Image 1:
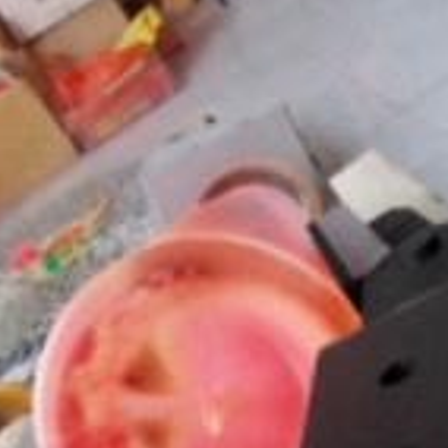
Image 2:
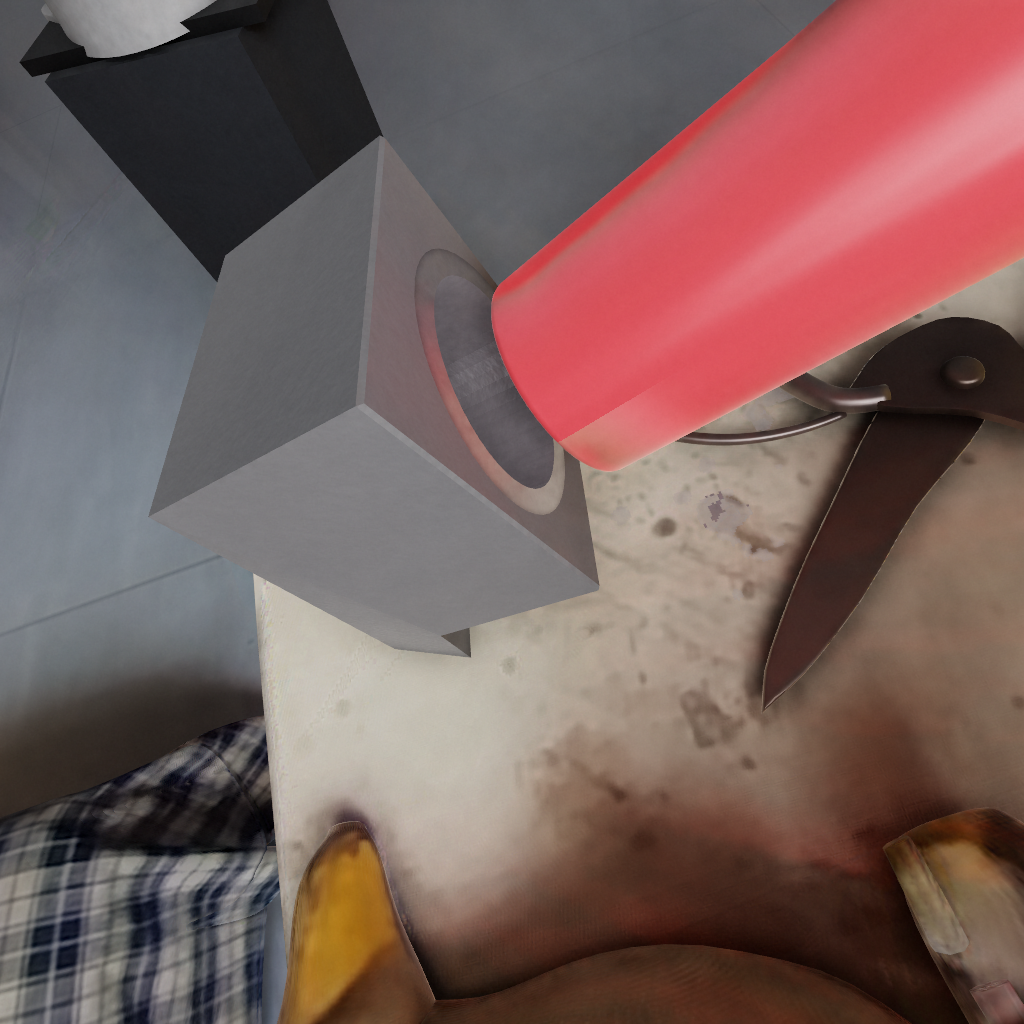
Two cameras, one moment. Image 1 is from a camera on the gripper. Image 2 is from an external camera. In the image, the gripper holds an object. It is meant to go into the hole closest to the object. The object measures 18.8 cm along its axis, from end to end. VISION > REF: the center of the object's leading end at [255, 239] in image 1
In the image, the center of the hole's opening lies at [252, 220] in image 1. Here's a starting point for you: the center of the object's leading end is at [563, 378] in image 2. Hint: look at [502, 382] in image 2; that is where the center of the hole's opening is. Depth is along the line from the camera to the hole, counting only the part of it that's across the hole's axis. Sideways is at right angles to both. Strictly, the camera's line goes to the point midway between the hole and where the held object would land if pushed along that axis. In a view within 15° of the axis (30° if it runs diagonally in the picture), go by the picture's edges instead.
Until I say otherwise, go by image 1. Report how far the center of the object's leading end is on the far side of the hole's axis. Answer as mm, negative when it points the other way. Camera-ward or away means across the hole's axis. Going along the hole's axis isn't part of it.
4.0

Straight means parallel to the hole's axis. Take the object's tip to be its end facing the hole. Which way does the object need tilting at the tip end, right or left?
Left

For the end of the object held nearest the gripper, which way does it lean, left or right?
left

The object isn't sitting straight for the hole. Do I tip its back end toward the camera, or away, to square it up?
Away

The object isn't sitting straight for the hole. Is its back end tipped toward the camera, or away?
Toward
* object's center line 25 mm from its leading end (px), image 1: [253, 246]
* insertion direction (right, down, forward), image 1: [-0.07, -0.07, 0.99]
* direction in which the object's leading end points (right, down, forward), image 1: [0.00, 0.12, 0.99]
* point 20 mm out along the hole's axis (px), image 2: [608, 331]
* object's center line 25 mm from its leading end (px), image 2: [694, 285]
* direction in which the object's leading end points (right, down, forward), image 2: [-0.73, 0.42, 0.55]
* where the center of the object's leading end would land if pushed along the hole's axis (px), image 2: [514, 400]
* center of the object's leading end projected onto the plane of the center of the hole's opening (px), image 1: [253, 231]
